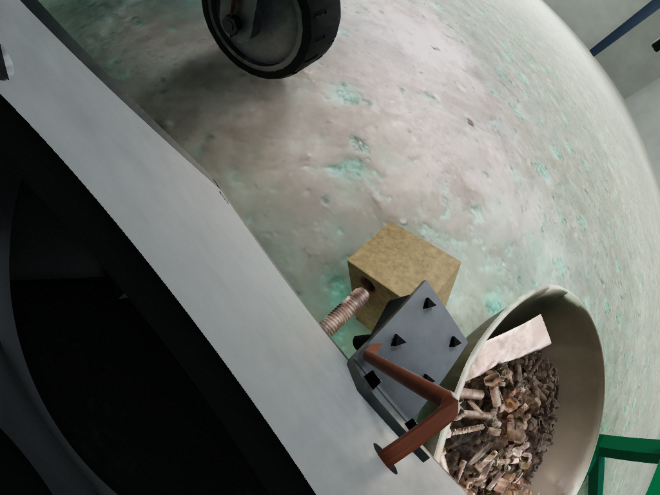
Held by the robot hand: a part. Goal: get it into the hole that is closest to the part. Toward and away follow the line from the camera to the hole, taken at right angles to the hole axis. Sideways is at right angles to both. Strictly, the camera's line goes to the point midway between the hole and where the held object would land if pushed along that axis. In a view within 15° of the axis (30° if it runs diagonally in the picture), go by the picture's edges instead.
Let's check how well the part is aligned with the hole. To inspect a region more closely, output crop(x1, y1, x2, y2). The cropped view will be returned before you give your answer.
crop(290, 230, 390, 330)
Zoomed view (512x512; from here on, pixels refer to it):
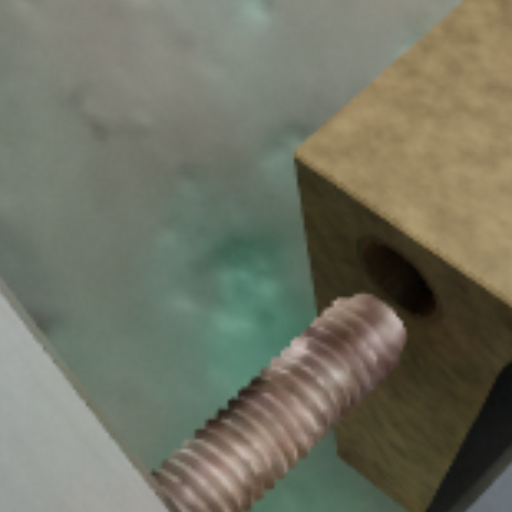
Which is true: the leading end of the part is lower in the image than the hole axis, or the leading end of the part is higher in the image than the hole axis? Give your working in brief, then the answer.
Leading end at (380, 319), hole at (399, 279)
Gap along the axis ≈ 4.7 mm
Pushed straight in, it lands at (404, 296)
Its miss has a component of 15.5 px toward the bottom of the picture
Scale that way ≈ 7.69 px/mm
Offset = 15.5 / 7.69 = 2.0 mm
Answer: Lower
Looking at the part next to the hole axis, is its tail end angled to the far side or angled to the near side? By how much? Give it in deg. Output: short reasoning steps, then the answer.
If it were straight, the part would be seen about 68° from end-on
It's seen about 65° from end-on
Its tail end leans 68 - 65 = 3° to the near side, so its leading end points to the far side
Answer: Near side, 3°
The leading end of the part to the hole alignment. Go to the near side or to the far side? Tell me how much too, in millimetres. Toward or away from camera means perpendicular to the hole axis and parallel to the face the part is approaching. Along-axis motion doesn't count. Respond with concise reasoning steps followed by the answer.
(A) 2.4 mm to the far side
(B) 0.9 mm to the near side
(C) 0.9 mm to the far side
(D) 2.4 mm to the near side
Leading end at (380, 319), hole at (399, 279)
Gap along the axis ≈ 4.7 mm
Pushed straight in, it lands at (404, 296)
Its miss has a component of 7.2 px to the far side
Scale that way ≈ 3.04 px/mm
Offset = 7.2 / 3.04 = 2.4 mm
Answer: D
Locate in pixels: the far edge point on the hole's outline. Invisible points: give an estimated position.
(385, 293)
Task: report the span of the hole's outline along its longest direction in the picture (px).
97 px
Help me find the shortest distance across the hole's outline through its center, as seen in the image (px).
39 px
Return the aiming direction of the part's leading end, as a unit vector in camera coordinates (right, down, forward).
[0.70, -0.57, 0.43]
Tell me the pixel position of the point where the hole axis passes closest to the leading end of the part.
(374, 303)
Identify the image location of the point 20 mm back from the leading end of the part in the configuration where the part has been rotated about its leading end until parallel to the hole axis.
(272, 423)
